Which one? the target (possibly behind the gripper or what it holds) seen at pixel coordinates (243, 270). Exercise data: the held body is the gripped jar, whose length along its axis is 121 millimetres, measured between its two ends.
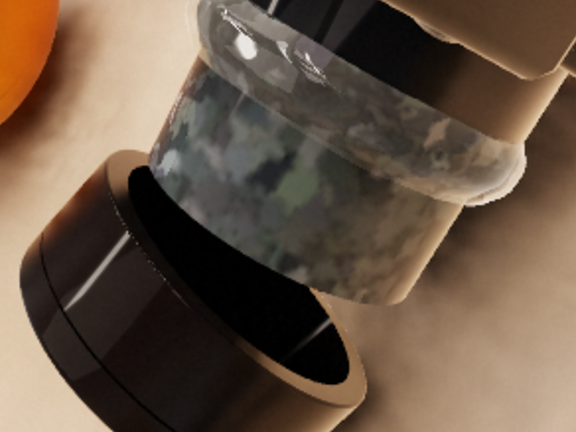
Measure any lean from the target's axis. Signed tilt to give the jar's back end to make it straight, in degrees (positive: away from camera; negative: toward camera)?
+5°
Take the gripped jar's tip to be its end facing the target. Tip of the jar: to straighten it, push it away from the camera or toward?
Toward
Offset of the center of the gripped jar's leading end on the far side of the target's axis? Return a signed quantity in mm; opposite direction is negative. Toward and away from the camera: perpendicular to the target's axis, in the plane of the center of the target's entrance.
1.4
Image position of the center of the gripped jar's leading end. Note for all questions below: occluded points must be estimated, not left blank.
x=281, y=218
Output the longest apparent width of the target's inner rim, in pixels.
298
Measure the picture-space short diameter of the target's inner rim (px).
87
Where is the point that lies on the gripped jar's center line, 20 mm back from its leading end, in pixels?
x=351, y=94
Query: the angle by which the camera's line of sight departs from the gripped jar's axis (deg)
73
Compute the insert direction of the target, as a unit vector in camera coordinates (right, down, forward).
[-0.68, 0.69, 0.26]
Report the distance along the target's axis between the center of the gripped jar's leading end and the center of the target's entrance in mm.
9.0 mm
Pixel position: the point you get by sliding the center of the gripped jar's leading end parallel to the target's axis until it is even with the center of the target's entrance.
x=238, y=261
